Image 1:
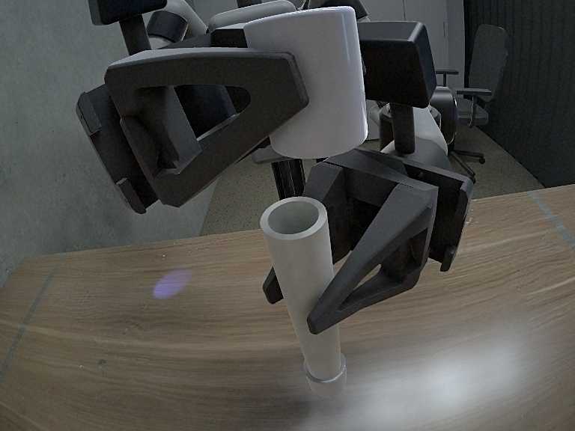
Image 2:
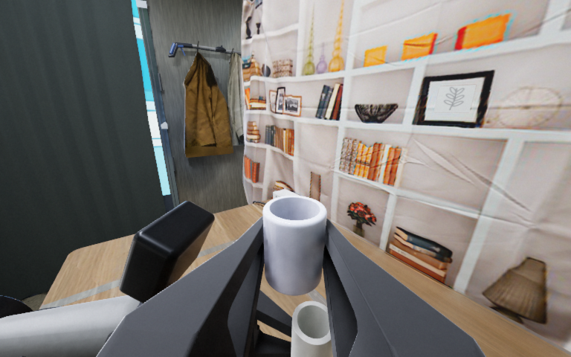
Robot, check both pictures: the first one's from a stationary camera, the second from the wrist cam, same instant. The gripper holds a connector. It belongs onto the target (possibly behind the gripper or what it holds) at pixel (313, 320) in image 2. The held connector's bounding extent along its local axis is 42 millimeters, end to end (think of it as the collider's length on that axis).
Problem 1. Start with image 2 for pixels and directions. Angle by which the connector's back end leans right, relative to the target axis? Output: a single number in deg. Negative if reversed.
0

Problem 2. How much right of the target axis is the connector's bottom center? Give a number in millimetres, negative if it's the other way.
-13.7

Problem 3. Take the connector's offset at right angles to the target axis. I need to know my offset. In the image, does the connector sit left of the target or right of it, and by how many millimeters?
Left of it, 13.7 mm

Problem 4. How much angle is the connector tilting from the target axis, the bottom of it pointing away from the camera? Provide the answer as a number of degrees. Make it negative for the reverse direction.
+1

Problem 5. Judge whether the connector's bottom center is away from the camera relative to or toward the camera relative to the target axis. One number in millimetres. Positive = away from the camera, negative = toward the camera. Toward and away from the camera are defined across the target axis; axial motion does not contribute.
+6.2

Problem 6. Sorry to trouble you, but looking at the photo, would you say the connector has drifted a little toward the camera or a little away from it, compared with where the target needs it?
away

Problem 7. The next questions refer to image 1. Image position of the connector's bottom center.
(319, 137)

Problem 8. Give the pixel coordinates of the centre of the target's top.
(292, 216)

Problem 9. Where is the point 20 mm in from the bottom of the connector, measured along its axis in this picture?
(310, 81)

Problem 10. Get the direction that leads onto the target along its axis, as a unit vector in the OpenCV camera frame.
[0.17, 0.77, 0.61]

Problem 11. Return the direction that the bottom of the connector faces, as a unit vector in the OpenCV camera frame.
[0.19, 0.78, 0.60]

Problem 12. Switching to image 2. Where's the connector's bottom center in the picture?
(293, 271)

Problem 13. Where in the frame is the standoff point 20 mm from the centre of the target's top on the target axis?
(315, 294)

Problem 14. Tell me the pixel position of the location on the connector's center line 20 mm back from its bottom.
(293, 243)

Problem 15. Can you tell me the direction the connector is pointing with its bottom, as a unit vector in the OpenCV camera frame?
[-0.01, 0.95, 0.31]

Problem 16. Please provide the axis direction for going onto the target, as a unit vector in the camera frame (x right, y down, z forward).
[-0.01, 0.95, 0.30]

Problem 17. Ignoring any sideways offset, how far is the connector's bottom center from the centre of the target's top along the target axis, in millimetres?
28.0 mm

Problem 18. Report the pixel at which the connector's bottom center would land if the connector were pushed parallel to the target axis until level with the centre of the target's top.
(292, 307)

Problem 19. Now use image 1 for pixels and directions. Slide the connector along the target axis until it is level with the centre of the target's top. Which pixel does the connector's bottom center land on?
(327, 202)

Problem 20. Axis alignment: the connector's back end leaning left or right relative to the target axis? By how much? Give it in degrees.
1° left
